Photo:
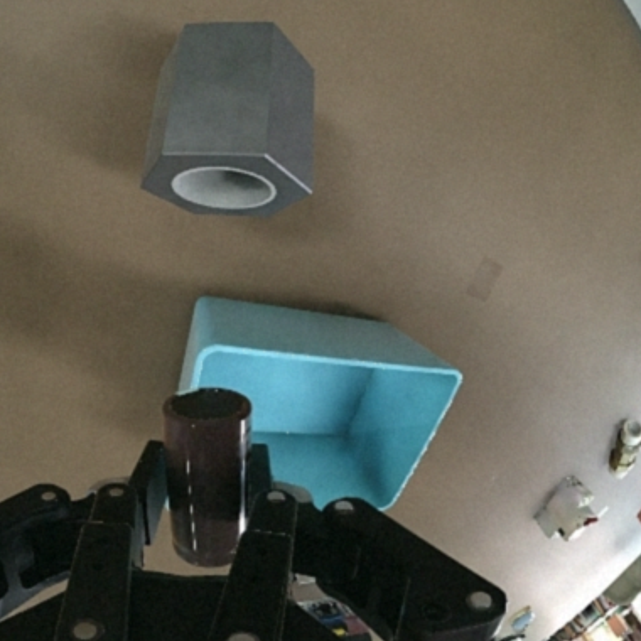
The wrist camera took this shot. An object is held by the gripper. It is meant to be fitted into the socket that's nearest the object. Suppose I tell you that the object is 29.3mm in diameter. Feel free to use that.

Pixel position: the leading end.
(206, 403)
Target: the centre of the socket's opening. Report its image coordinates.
(223, 189)
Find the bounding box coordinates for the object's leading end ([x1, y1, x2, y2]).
[161, 385, 252, 424]
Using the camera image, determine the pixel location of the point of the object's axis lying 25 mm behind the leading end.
(208, 468)
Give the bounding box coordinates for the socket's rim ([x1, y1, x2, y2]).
[176, 169, 271, 206]
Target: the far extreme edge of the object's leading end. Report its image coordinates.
(206, 385)
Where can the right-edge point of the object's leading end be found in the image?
(252, 402)
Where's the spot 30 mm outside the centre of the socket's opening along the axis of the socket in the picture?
(215, 277)
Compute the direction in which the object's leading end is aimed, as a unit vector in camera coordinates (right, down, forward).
[0.01, -0.98, -0.22]
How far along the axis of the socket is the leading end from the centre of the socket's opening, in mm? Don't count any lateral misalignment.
70.0 mm
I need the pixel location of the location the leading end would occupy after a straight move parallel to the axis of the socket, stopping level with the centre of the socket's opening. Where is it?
(224, 195)
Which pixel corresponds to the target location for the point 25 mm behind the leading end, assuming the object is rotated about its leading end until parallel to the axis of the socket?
(201, 478)
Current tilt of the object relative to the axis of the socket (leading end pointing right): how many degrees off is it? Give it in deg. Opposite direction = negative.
-5
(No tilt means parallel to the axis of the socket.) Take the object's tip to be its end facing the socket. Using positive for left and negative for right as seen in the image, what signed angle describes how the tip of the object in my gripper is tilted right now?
5°
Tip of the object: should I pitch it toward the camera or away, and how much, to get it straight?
Away, 20°
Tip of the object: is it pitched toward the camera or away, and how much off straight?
Toward, 20°
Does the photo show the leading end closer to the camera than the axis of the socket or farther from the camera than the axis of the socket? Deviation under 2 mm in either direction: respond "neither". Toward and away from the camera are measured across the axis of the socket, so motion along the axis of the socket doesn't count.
Farther
